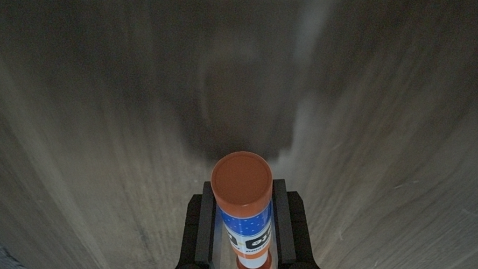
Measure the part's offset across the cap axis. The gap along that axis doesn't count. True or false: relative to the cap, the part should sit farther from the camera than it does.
False
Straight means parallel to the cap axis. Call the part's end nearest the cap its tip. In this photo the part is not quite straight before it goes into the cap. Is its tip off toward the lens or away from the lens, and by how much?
Away from the lens, 10°
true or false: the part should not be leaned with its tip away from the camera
true
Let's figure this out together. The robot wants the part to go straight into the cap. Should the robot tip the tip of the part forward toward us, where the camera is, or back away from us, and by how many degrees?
Forward toward us, 10 degrees.
